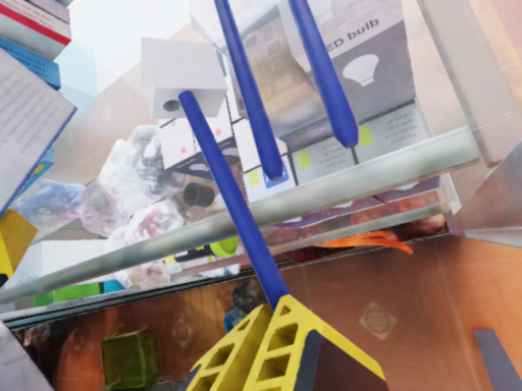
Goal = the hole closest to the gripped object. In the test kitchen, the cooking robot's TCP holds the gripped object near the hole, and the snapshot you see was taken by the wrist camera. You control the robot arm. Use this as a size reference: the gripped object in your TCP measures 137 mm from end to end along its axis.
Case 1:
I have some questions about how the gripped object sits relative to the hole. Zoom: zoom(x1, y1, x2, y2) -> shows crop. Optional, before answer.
zoom(130, 40, 250, 160)
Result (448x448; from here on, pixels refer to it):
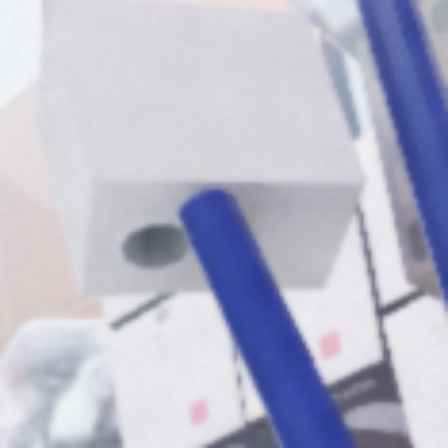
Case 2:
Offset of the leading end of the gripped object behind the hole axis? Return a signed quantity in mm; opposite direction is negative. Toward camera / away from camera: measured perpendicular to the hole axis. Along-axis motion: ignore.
-8.0
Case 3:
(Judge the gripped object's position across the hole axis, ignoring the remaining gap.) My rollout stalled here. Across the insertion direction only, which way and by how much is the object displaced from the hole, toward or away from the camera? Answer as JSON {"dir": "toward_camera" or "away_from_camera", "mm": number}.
{"dir": "toward_camera", "mm": 8.0}
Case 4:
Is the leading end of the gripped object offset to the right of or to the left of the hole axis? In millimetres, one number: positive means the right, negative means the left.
+7.8
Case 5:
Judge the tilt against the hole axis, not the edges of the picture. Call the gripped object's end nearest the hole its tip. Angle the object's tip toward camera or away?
away
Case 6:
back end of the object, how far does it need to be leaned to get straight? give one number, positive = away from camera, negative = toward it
-6°
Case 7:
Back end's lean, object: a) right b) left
a
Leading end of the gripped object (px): (206, 208)
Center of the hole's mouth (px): (156, 246)
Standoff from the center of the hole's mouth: 2.0 mm
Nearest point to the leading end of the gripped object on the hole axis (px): (159, 258)
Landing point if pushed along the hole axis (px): (203, 196)
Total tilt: 10°
